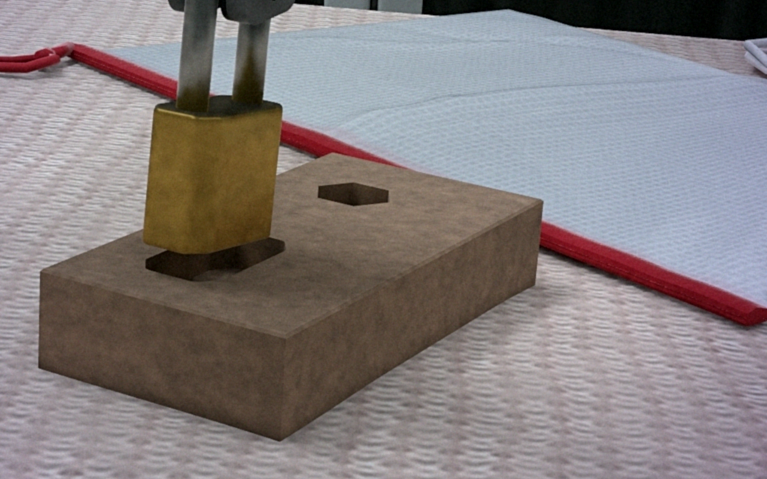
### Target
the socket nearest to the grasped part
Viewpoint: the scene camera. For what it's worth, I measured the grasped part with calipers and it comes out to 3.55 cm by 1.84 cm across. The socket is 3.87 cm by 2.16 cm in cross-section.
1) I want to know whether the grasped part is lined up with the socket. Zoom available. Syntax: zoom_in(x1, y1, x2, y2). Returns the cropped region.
zoom_in(50, 0, 430, 380)
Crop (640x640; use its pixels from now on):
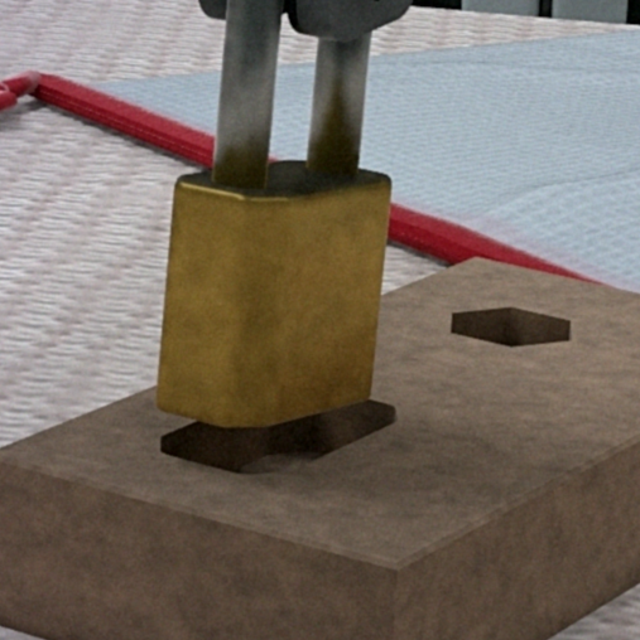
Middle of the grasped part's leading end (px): [265, 401]
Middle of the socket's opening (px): [280, 428]
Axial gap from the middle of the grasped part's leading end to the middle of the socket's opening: 0.005 m
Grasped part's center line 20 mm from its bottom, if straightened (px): [271, 262]
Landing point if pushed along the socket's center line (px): [263, 437]
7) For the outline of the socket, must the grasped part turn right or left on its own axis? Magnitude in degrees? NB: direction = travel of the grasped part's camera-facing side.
1 degree right
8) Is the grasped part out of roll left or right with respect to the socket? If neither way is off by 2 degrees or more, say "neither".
neither
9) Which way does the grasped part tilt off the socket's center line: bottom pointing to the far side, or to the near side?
Near side
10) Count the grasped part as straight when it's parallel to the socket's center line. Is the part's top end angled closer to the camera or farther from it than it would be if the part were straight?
It's angled farther from the camera.
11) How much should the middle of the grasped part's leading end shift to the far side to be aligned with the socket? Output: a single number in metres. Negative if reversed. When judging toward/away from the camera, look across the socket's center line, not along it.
0.004
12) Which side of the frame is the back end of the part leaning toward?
Right
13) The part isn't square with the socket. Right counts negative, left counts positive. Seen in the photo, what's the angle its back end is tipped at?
-3°
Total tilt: 6 degrees
